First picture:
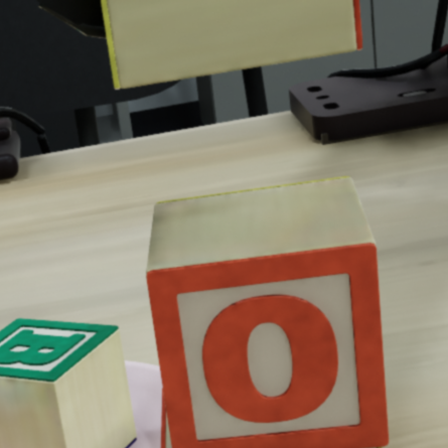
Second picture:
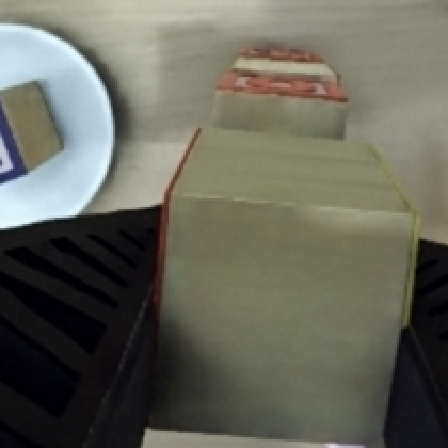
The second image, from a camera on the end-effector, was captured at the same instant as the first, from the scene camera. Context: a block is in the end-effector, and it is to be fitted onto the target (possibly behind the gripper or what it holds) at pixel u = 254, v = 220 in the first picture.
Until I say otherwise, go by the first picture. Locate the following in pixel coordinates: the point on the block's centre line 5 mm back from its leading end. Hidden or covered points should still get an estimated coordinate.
(230, 14)

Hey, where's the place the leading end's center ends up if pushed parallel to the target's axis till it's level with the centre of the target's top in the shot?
(252, 213)

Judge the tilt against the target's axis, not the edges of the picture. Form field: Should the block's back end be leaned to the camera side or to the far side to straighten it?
The back end should be leaned 3° to the camera side.

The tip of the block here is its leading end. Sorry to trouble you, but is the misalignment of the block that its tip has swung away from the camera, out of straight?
No

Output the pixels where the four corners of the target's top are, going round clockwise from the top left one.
(153, 201), (352, 174), (377, 243), (143, 272)

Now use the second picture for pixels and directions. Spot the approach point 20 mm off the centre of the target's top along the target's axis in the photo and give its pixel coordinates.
(277, 193)

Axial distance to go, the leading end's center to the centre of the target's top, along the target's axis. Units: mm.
22 mm

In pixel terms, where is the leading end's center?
(276, 215)

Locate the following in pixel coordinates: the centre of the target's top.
(276, 160)

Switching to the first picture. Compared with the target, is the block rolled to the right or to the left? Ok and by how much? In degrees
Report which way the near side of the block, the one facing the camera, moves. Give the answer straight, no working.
0 degrees

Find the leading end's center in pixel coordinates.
(235, 53)

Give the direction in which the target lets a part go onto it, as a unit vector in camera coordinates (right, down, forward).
[0.18, 0.89, 0.42]

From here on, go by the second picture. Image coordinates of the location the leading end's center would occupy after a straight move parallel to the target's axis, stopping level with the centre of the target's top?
(275, 175)

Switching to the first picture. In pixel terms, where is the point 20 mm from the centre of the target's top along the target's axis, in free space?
(239, 74)

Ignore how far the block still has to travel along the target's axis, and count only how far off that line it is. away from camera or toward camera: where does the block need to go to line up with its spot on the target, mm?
toward camera, 3 mm

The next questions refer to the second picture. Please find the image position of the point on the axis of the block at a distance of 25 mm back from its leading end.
(280, 304)

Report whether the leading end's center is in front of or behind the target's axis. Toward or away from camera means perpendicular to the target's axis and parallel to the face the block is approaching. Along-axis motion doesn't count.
Behind
